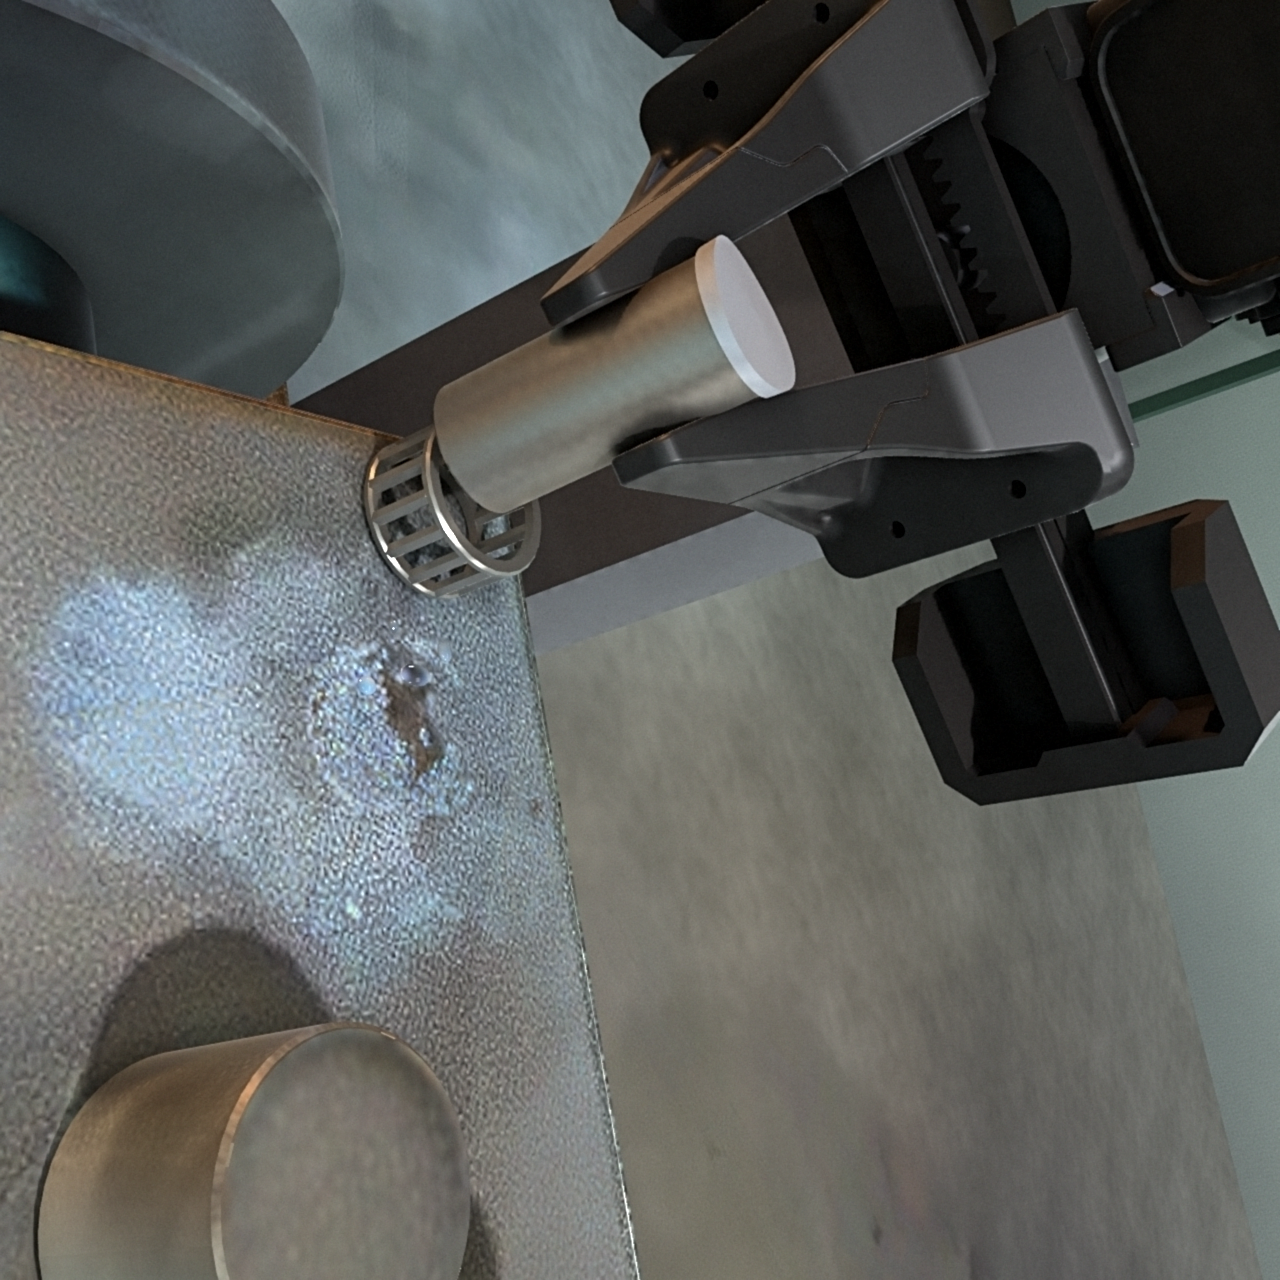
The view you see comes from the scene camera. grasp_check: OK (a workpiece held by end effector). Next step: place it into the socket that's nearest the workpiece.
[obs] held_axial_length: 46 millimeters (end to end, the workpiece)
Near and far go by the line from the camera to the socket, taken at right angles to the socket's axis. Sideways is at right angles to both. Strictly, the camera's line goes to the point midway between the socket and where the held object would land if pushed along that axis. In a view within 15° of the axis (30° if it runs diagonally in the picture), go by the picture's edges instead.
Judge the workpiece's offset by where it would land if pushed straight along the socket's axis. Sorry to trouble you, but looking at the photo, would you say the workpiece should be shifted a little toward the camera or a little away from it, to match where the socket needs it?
away
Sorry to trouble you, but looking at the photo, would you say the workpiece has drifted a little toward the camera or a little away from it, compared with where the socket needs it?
toward
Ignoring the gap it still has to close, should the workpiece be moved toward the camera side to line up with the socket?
No
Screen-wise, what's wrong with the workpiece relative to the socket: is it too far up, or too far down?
It's too far up on the screen.
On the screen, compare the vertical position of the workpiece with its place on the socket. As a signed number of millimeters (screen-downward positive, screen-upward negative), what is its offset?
-6 mm
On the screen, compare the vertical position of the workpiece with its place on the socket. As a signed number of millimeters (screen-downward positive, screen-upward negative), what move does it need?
+6 mm
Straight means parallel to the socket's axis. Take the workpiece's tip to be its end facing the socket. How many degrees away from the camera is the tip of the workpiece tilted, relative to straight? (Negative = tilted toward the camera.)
-7°
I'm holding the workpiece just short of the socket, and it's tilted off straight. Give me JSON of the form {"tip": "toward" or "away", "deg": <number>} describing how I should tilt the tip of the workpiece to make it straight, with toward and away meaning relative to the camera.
{"tip": "away", "deg": 7}
